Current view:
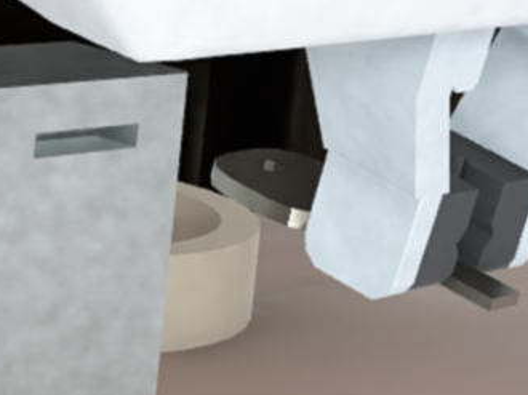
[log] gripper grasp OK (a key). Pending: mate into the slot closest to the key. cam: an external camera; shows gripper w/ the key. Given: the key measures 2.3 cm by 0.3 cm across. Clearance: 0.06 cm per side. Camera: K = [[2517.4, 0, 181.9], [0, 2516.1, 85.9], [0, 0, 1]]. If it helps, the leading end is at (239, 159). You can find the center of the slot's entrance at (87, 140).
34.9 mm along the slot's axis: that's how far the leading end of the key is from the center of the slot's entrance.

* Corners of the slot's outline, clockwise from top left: (35, 133), (138, 123), (136, 147), (33, 158)
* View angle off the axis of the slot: 46.1°
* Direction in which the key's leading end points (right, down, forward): [-0.71, -0.37, 0.60]
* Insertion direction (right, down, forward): [-0.72, -0.19, 0.67]
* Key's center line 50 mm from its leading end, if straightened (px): (489, 231)
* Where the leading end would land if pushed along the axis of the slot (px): (88, 116)
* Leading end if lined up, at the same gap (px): (238, 185)
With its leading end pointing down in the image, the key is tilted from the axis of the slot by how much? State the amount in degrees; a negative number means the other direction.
-9.9
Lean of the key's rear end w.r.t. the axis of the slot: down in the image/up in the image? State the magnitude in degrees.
Down, 9.9°
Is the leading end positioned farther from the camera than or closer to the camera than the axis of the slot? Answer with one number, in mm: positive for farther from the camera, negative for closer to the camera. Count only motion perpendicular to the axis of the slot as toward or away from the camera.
-1.4
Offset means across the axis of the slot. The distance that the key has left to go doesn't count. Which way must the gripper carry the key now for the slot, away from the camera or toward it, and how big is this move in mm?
Away from the camera, 1.4 mm.
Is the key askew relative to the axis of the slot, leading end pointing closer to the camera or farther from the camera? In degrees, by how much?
Closer, 4.7°
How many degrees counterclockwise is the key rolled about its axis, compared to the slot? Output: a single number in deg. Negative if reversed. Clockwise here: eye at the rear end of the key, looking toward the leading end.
0.6
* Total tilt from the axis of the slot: 11.0°
